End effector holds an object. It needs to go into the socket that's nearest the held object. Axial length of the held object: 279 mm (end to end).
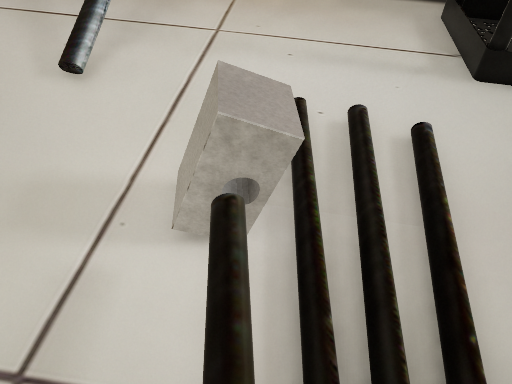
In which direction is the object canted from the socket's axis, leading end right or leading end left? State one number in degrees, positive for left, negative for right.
-1
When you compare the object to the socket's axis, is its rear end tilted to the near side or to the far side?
Near side
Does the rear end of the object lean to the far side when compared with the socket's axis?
No
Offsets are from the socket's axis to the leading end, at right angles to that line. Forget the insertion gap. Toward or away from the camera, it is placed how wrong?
Too much toward the camera
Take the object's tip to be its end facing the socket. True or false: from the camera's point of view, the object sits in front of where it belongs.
True
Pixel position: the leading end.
(228, 206)
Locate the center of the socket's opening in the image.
(241, 191)
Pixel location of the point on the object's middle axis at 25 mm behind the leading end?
(228, 240)
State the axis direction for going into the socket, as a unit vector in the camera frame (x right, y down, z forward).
[-0.07, -0.69, 0.72]
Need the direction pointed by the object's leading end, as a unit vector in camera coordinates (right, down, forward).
[-0.06, -0.62, 0.78]
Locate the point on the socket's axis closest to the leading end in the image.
(243, 220)
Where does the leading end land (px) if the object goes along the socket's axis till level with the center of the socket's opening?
(227, 176)
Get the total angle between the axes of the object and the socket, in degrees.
5
